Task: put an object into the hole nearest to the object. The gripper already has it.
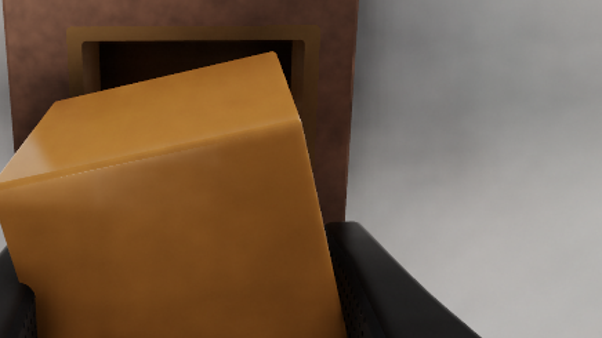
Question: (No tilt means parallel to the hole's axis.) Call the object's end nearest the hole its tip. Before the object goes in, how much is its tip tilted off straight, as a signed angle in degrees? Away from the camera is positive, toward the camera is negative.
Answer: +3°

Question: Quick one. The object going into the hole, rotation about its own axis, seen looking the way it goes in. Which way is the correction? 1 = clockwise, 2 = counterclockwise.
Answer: 1

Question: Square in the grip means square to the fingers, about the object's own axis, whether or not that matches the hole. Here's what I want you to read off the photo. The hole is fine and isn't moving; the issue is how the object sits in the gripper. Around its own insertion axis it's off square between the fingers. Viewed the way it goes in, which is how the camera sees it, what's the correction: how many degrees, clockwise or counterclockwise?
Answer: 14 degrees clockwise

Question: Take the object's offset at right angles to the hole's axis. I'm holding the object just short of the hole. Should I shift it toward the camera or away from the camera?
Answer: I should shift it toward the camera.

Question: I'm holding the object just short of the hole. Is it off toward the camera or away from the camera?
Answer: It's off away from the camera.

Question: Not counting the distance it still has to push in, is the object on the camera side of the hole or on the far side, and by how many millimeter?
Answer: On the far side, 3.3 mm.
